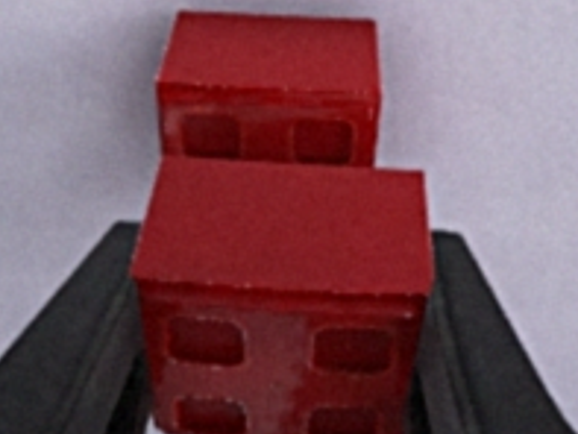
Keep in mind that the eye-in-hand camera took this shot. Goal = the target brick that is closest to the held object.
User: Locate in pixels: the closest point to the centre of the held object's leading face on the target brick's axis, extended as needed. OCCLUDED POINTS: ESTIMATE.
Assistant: (257, 266)
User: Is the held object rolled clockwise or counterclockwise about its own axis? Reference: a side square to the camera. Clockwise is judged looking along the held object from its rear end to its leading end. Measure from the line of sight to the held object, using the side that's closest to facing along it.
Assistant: counterclockwise
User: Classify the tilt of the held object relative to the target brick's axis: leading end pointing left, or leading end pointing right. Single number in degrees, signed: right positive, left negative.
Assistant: 1
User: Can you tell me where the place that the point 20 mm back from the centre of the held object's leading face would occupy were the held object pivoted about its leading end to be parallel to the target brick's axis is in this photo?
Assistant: (280, 379)
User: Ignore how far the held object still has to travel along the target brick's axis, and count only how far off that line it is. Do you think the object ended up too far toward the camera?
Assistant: Yes
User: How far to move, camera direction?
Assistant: 3.2 mm away from the camera.
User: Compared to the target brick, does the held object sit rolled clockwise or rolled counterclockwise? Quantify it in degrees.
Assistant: 0°
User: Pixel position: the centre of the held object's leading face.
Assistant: (289, 252)
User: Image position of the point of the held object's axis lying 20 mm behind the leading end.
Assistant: (278, 380)
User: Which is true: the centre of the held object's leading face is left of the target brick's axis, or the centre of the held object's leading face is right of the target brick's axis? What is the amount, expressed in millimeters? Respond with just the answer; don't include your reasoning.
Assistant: right, 3.9 mm
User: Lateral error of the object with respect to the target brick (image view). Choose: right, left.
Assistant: Right
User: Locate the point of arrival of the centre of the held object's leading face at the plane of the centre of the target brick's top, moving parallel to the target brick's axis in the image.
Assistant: (294, 167)
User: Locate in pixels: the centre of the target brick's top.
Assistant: (265, 181)
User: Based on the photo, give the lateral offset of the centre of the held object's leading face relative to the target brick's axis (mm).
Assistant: 5.0 mm
